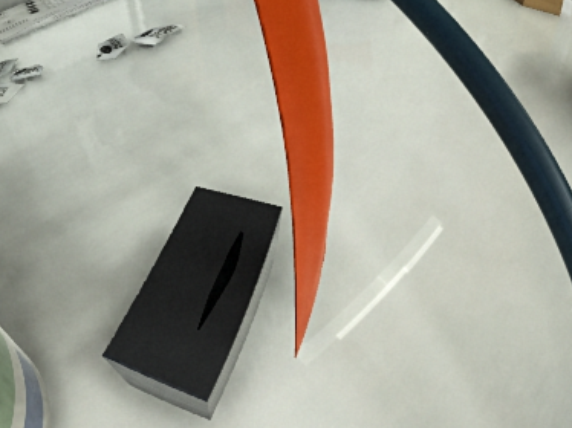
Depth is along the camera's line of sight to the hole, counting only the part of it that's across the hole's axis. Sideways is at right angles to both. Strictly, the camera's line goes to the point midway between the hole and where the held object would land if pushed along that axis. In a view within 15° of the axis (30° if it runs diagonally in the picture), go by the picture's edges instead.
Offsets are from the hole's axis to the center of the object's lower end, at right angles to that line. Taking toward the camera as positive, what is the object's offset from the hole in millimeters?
3.4 mm

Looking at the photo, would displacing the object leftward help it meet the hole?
Yes

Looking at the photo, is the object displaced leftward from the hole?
No

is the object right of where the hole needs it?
yes

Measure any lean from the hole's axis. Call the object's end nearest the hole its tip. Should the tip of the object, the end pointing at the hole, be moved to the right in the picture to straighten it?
No
